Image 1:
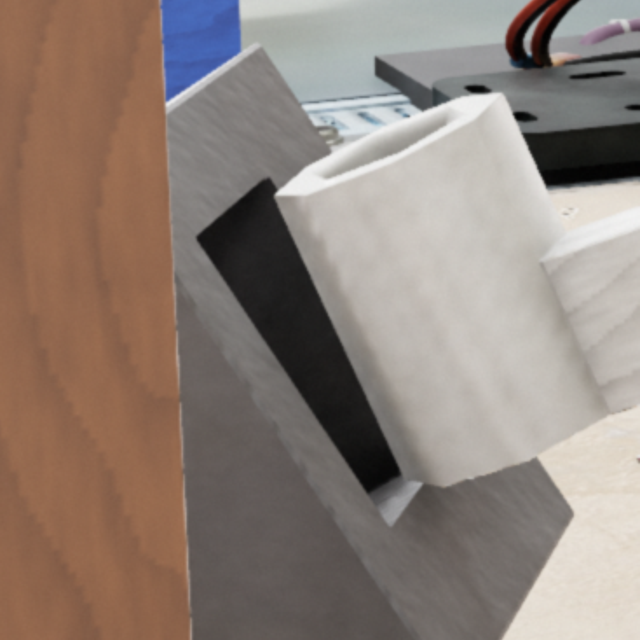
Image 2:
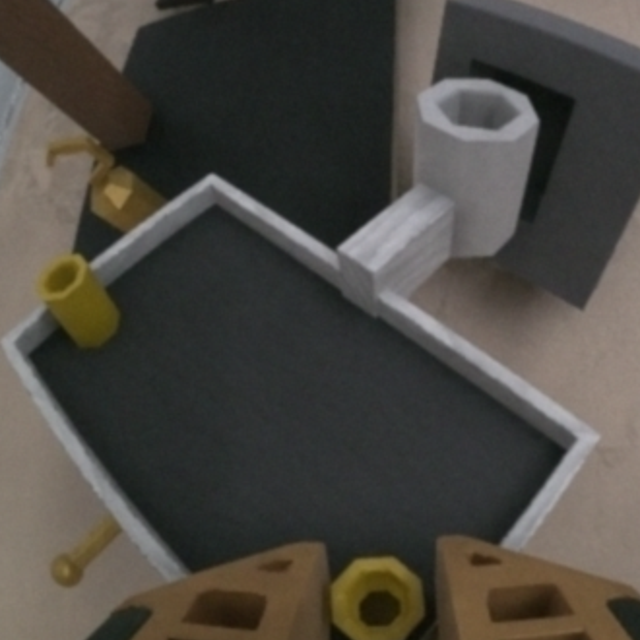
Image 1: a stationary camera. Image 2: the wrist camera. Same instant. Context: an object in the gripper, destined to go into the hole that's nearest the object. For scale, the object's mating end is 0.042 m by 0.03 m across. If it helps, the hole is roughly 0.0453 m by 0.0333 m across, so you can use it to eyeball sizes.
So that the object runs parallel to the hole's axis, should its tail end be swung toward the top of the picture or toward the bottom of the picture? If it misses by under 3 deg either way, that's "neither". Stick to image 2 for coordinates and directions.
neither
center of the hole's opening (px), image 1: (327, 345)
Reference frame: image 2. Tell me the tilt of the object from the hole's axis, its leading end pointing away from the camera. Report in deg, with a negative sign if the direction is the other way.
-12
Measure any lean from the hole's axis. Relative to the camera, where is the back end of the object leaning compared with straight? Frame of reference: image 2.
Away from the camera
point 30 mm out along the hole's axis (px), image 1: (510, 234)
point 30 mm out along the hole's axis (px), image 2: (459, 178)
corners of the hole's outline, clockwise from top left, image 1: (195, 237), (267, 174), (450, 446), (390, 528)
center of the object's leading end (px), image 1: (355, 322)
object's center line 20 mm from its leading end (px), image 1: (486, 277)
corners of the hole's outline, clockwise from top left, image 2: (471, 58), (576, 99), (532, 224), (445, 181)
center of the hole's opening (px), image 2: (504, 143)
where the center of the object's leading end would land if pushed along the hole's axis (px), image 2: (504, 141)
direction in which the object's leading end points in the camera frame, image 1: [-0.79, 0.31, 0.53]
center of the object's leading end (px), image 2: (498, 146)
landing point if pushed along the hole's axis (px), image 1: (324, 341)
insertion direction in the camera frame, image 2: [0.56, -0.59, 0.58]
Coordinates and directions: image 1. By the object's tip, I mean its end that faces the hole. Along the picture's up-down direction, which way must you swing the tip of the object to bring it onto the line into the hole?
Downward
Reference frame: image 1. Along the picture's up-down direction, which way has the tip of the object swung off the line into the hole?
Upward
